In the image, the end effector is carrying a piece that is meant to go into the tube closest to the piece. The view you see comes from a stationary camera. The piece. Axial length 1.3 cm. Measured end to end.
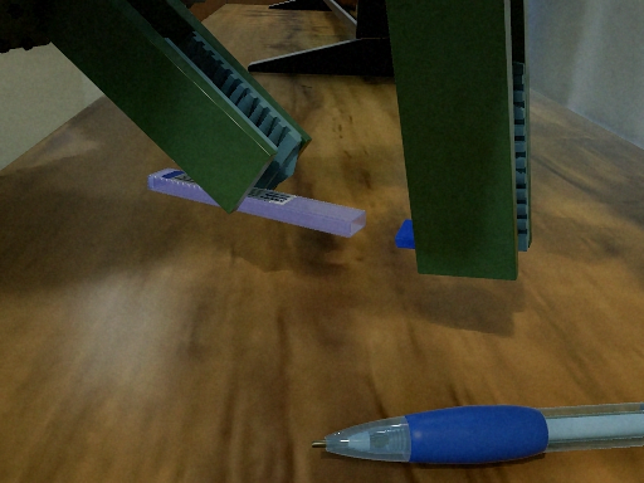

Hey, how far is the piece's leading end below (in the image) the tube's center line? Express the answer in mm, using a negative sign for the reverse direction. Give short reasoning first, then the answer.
Leading end at [400, 233], tube at [358, 224]
Gap along the axis ≈ 12.5 mm
Pushed straight in, it lands at [358, 223]
Its miss has a component of 0.7 px up in the image
Scale that way ≈ 3.66 px/mm
Offset = 0.7 / 3.66 = 0.2 mm
=> -0.2

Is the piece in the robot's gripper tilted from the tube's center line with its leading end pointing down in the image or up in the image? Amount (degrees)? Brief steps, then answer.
Leading end at [400, 233]
10 mm back along its center line: [437, 235]
If it were straight, that would be at [436, 241]
The difference has a component of 6.0 px up in the image
At about 3.86 px/mm, that's 6.0 / 3.86 = 1.6 mm
Its rear end leans asin(1.6 / 10) = 9° that way, so its leading end points down in the image
=> down, 9°

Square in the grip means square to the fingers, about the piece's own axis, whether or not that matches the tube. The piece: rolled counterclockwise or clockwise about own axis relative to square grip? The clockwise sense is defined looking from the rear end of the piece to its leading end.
counterclockwise

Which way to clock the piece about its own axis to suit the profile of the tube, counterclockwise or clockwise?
clockwise

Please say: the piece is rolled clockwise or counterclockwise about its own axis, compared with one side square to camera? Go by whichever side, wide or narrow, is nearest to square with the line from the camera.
counterclockwise

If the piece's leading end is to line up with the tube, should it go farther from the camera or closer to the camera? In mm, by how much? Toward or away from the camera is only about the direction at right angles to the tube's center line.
closer, 0.1 mm

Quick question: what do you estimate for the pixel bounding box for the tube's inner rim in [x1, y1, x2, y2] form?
[350, 212, 365, 236]

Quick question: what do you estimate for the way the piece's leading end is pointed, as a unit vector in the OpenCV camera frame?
[-0.89, -0.06, 0.44]
